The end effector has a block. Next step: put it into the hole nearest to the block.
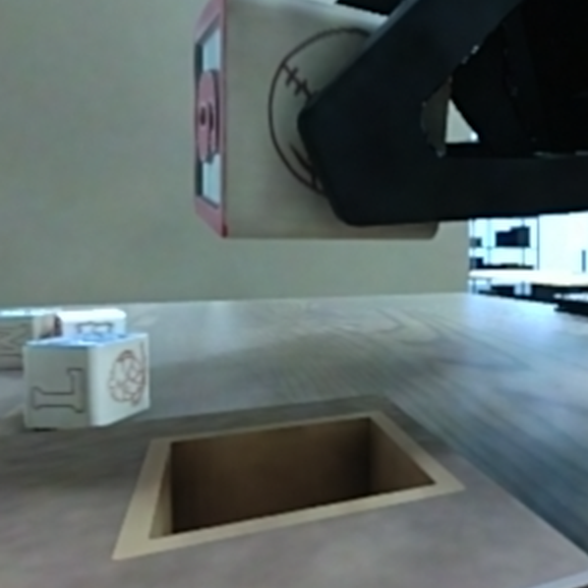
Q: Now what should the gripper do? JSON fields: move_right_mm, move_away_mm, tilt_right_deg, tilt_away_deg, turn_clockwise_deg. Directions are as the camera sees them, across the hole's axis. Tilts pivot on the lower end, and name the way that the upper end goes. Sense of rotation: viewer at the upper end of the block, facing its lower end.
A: {"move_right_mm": -3.3, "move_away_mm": -9.8, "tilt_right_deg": -3, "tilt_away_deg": 10, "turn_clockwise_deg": 8}
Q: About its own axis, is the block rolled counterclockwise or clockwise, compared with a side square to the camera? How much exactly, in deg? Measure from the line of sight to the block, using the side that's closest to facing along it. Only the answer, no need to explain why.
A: counterclockwise, 17.2°
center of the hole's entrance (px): (289, 460)
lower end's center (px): (309, 228)
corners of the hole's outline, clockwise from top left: (170, 441), (369, 416), (438, 484), (147, 540)
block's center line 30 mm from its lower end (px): (317, 26)
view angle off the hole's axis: 69.6°
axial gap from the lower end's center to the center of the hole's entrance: 33.2 mm
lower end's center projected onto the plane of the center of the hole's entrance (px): (312, 436)
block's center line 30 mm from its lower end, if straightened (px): (307, 36)
